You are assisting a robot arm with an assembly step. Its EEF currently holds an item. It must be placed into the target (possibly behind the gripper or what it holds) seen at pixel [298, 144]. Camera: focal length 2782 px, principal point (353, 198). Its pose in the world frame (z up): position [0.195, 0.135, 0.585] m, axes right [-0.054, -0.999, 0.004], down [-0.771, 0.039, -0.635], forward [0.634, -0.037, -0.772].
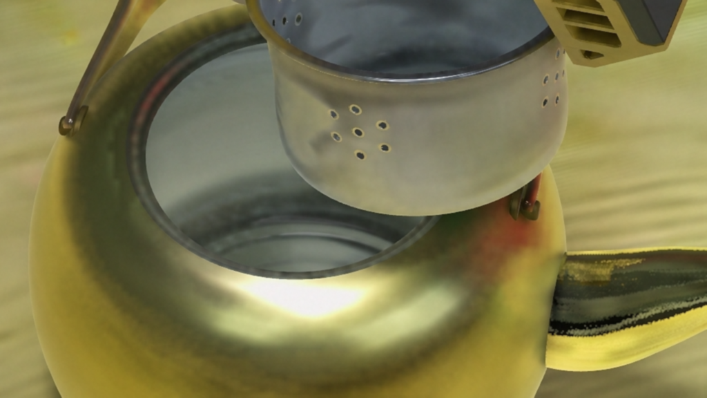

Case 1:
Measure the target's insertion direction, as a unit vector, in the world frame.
[0.00, 0.00, -1.00]
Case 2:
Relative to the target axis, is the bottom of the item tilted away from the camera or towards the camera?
Towards
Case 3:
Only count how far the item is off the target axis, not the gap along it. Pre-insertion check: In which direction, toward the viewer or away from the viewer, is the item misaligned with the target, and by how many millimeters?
Toward the viewer, 10.7 mm
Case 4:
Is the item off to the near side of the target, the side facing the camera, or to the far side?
near
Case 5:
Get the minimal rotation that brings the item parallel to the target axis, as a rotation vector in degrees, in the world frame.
[4, -12, 0]
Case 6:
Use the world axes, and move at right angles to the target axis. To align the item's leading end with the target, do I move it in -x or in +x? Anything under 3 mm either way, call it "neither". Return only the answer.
+x
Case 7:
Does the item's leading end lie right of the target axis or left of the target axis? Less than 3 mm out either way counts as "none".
Right
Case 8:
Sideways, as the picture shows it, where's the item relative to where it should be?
Too far right
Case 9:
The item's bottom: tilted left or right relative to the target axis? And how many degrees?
Right, 4°
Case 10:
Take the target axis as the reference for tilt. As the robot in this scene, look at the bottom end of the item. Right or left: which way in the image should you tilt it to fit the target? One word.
left
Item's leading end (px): (424, 135)
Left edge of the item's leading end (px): (291, 142)
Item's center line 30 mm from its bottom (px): (416, 27)
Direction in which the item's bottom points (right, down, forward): [0.07, 0.78, 0.62]
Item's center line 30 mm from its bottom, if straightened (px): (427, 46)
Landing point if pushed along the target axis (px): (422, 180)
